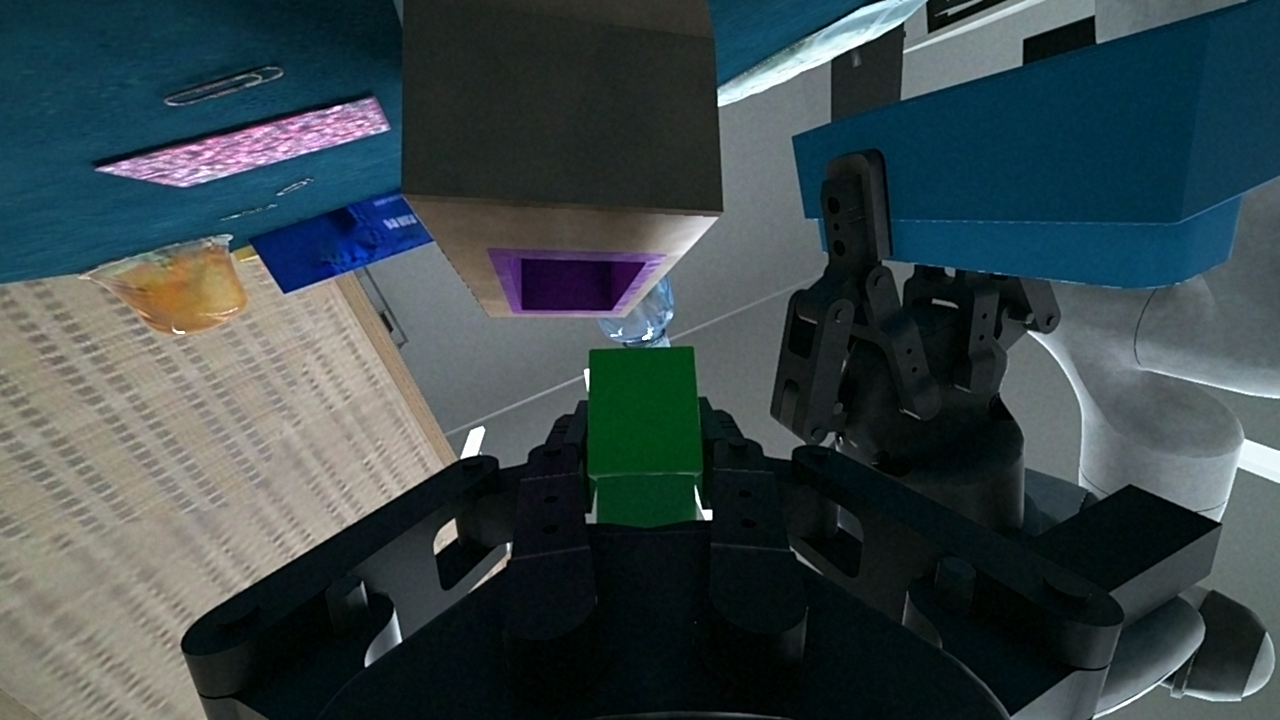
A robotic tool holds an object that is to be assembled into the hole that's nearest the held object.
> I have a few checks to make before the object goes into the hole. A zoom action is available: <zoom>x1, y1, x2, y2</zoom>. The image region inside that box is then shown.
<zoom>390, 180, 920, 710</zoom>
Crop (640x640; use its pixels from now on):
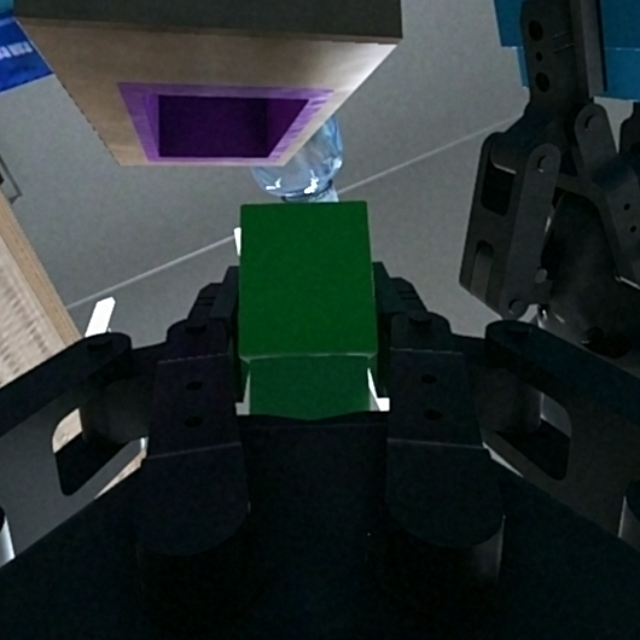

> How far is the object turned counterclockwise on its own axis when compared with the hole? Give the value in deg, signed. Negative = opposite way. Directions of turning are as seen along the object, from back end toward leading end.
+11.8

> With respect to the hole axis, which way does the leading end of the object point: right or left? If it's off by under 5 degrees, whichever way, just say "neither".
neither

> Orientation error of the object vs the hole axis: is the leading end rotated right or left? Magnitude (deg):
1.2 degrees right

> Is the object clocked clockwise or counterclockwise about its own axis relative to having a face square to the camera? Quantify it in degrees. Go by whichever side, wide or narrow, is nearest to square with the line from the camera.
0.2 degrees clockwise

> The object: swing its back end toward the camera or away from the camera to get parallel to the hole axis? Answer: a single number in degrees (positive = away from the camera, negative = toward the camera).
+14.6

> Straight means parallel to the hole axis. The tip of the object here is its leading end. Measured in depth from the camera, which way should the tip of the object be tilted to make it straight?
Toward the camera

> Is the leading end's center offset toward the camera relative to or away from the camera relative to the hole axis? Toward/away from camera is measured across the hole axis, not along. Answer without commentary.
away

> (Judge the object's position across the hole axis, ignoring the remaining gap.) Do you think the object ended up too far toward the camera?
No

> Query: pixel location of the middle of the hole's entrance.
(219, 134)

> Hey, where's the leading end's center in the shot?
(304, 239)

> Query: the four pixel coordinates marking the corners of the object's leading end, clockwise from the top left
(239, 203), (367, 199), (348, 263), (260, 266)

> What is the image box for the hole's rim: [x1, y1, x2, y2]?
[140, 94, 310, 158]

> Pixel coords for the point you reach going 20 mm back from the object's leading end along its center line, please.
(306, 307)

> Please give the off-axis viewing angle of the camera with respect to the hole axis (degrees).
76.4

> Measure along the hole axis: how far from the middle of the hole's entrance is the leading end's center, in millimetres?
29 mm

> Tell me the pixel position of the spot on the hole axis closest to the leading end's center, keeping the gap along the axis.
(222, 240)

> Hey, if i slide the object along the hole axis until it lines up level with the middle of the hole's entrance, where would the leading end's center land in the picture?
(301, 142)

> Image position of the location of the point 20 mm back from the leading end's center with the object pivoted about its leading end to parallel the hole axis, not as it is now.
(306, 308)
